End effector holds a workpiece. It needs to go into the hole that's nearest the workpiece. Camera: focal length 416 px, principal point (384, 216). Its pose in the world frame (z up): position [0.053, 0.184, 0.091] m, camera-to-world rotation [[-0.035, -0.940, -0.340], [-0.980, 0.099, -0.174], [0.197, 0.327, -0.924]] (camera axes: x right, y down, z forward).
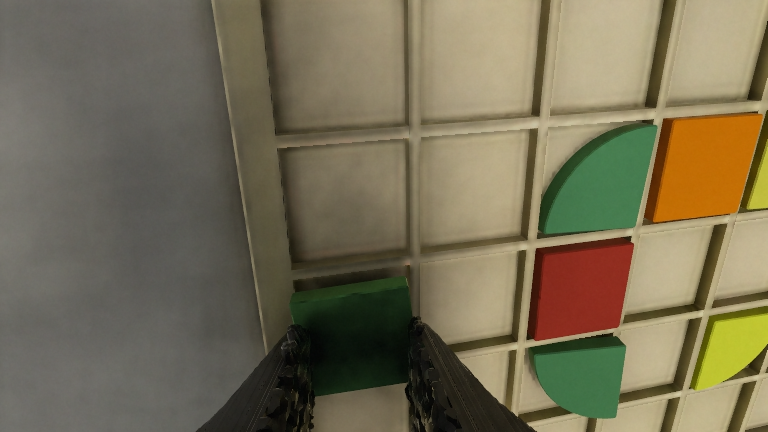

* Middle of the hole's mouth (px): (355, 322)
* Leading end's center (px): (358, 331)
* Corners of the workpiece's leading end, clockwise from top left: (291, 292), (406, 274), (418, 367), (314, 383)
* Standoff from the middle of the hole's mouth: 3.2 mm
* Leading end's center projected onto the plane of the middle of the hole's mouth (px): (356, 323)
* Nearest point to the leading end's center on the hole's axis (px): (357, 330)
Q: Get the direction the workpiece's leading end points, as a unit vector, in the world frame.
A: [0.01, -0.14, -0.99]
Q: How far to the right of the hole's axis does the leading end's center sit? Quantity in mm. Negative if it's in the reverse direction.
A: 0.0
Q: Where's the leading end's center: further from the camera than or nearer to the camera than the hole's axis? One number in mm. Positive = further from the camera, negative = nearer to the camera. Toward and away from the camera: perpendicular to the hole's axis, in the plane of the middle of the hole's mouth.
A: 0.3
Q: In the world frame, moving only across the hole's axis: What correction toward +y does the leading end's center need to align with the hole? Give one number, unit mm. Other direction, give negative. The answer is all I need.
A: 0.1
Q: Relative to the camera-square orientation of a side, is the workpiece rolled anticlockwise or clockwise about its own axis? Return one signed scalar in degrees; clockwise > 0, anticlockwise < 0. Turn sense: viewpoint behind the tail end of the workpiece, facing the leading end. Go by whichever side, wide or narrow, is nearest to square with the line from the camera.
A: -9
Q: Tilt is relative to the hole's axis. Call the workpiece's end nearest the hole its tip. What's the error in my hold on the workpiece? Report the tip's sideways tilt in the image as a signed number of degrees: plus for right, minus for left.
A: 8°
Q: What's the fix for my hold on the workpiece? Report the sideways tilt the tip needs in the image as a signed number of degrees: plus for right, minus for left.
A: -8°
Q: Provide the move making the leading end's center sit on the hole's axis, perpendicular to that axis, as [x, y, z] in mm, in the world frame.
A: [0.3, 0.1, 0.0]
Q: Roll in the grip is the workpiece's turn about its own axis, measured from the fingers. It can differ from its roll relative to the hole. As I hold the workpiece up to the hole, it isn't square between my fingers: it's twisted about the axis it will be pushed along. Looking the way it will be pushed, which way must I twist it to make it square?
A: Clockwise
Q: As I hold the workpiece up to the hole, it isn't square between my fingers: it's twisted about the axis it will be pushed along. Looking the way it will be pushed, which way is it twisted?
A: Counterclockwise
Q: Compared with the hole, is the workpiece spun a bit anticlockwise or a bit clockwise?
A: anticlockwise
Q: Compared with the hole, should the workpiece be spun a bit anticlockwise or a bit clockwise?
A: clockwise
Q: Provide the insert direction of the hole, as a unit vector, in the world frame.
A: [0.00, 0.00, -1.00]
